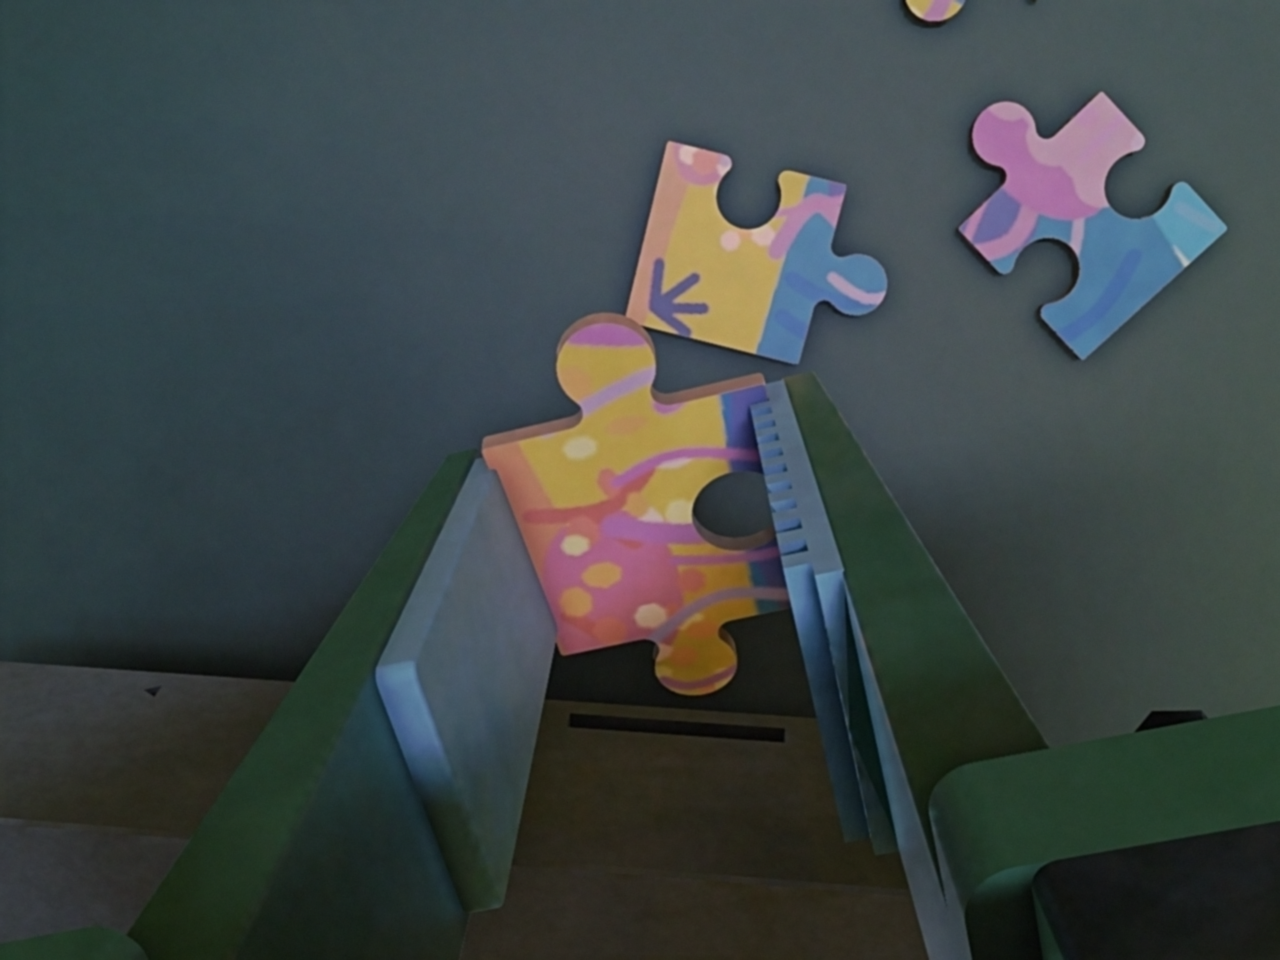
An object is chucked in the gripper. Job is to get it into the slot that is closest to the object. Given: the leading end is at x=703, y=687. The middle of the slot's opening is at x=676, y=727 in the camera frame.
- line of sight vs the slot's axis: 49.8°
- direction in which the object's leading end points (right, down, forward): [0.24, 0.80, 0.55]
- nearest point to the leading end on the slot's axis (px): x=680, y=621
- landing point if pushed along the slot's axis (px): x=697, y=799
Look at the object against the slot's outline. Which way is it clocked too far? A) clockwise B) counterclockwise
B
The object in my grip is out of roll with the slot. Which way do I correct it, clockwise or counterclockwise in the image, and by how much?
Clockwise, by 6.2°.
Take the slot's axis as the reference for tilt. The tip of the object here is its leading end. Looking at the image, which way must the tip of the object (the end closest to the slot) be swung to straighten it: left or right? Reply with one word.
left
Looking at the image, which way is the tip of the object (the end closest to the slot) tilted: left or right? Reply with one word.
right
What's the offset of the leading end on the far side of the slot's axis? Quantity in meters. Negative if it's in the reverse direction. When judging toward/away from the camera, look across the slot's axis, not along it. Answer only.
-0.0138
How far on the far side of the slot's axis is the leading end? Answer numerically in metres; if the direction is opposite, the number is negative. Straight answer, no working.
-0.0138
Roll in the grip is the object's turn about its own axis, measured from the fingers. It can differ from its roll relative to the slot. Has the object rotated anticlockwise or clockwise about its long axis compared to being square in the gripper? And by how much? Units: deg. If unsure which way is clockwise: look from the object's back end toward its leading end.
anticlockwise, 0.5°
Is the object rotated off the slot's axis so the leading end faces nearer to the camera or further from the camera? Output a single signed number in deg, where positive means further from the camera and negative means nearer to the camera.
7.7
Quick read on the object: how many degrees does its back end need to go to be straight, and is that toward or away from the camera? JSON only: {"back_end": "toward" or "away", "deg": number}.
{"back_end": "away", "deg": 7.7}
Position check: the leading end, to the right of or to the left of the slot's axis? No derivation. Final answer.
right
